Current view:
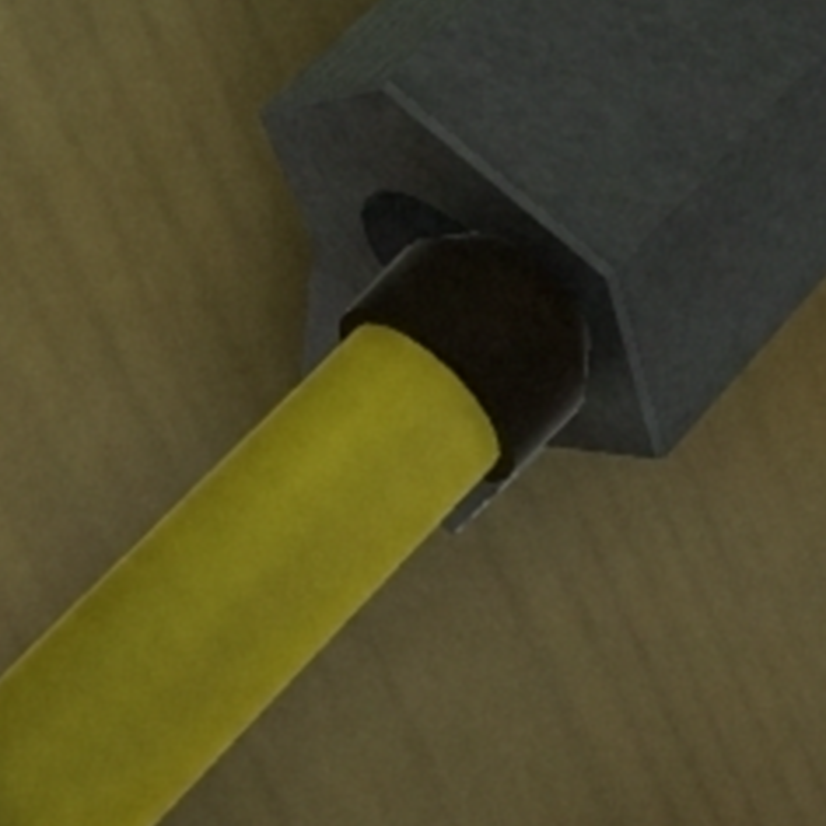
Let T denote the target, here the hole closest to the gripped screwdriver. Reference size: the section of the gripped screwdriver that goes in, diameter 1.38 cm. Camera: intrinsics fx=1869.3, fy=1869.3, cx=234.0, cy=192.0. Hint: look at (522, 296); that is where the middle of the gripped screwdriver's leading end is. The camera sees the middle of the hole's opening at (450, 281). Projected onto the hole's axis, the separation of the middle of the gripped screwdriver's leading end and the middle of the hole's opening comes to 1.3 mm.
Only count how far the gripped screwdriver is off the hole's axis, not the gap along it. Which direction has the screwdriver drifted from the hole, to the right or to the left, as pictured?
It has drifted to the right.

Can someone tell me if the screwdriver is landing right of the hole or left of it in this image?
It's landing right of it.

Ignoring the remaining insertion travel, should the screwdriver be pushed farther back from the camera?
Yes.

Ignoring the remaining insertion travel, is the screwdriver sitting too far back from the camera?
No.
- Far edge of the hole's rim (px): (420, 314)
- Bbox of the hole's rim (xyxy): [361, 190, 544, 368]
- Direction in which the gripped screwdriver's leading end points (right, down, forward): [0.69, -0.62, 0.37]
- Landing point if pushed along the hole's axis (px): (536, 282)
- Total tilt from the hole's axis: 1°
